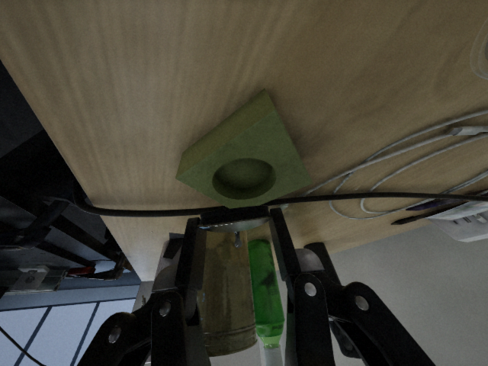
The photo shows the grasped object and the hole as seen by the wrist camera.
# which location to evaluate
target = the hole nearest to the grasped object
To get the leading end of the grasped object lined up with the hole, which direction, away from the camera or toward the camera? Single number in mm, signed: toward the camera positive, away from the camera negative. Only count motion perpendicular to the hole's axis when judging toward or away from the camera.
-7

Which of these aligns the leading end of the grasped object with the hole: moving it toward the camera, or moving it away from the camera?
away

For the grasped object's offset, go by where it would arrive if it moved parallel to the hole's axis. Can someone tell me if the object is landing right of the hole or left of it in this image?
It's landing left of it.

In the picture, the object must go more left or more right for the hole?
More right

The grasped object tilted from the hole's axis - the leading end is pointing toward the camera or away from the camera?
toward

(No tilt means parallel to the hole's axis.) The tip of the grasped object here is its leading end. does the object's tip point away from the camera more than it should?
no
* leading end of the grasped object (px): (234,209)
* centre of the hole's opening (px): (244,182)
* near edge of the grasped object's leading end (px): (233,208)
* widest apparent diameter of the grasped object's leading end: 68 px
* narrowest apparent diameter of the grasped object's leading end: 3 px
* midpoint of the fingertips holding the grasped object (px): (235,216)
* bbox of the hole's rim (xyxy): [212, 158, 276, 199]
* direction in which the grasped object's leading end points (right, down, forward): [-0.12, -0.97, 0.22]
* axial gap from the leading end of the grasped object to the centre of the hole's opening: 29 mm
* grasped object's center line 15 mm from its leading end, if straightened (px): (236,231)
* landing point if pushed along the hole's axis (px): (233,178)
